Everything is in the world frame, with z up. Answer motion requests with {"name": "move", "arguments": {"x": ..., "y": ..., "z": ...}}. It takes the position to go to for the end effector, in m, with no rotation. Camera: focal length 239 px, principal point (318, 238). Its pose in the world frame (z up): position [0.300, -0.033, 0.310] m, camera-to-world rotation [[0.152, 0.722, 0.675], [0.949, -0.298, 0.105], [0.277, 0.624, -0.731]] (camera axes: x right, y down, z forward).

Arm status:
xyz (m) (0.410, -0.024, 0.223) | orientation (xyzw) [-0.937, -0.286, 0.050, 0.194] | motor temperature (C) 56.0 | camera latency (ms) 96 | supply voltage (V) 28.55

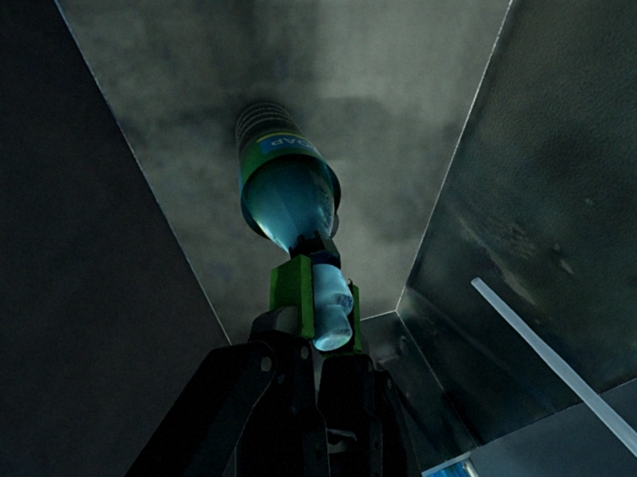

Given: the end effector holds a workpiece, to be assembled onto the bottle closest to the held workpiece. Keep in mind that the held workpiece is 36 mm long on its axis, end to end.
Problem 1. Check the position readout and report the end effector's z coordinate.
0.223

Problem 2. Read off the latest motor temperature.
56.0 C

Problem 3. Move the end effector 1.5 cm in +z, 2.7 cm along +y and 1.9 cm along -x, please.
{"name": "move", "arguments": {"x": 0.391, "y": 0.003, "z": 0.238}}
